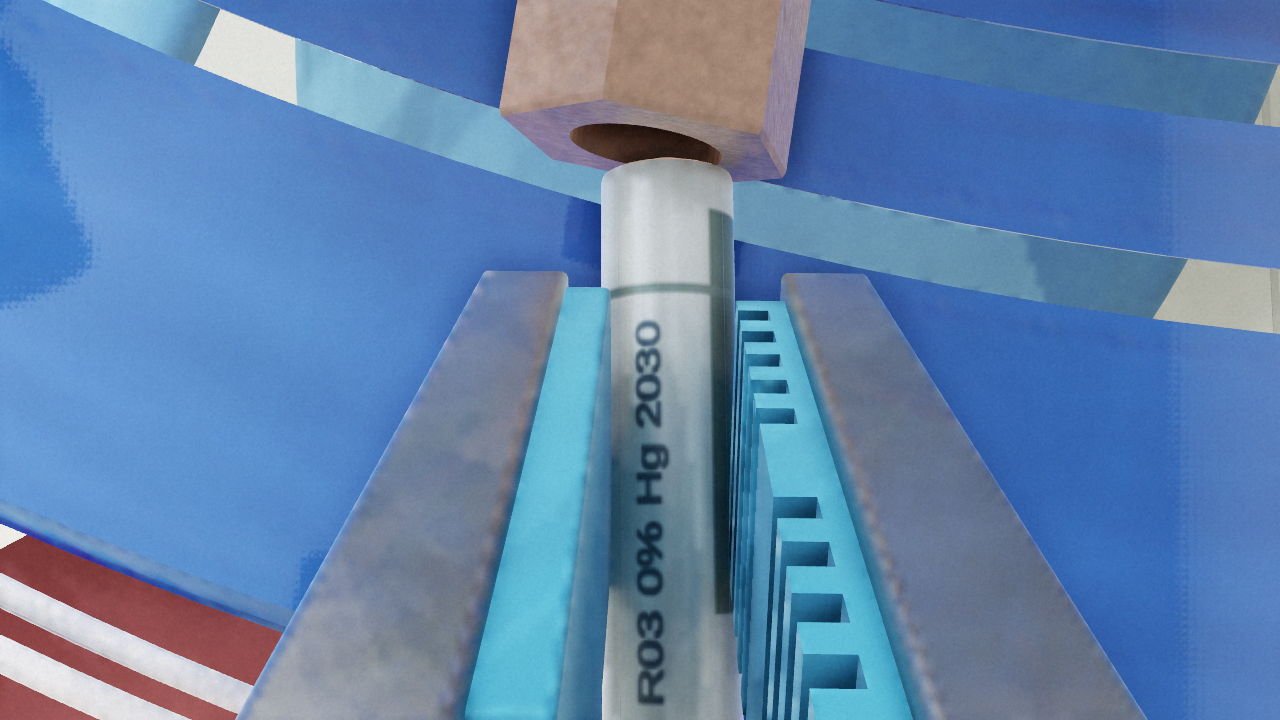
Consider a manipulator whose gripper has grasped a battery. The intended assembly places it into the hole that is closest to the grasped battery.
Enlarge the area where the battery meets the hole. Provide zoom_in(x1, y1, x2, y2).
zoom_in(370, 30, 1010, 670)
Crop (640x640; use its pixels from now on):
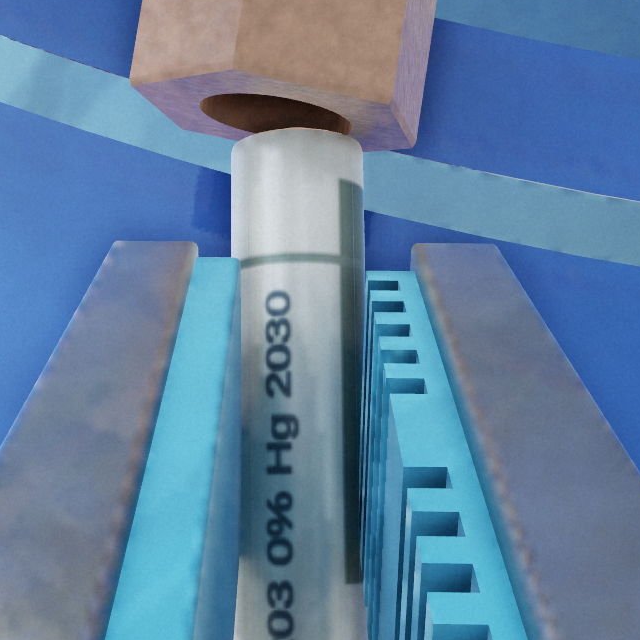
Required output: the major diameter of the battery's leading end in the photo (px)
129 px
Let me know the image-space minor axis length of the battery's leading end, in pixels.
41 px
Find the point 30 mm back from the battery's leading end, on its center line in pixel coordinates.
(300, 521)
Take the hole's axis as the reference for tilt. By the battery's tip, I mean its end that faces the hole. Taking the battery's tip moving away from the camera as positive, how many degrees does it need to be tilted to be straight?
-4.4°
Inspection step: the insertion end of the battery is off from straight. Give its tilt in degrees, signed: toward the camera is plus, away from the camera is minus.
-4.4°
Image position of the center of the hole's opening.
(275, 118)
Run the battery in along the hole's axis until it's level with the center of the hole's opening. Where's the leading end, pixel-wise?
(297, 127)
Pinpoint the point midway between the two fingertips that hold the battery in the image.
(302, 395)
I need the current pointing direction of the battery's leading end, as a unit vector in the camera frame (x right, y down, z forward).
[-0.01, -0.99, 0.15]
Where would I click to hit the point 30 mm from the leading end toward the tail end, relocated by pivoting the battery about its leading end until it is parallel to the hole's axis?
(237, 515)
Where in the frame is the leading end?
(296, 133)
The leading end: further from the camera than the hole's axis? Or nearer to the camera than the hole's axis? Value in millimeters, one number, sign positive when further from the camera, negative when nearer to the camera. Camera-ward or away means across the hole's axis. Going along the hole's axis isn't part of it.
1.8
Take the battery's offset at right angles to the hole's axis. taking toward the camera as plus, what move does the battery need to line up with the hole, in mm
+1.8 mm
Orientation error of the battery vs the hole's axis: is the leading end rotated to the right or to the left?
Left
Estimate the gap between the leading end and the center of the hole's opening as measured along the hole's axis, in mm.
0.5 mm
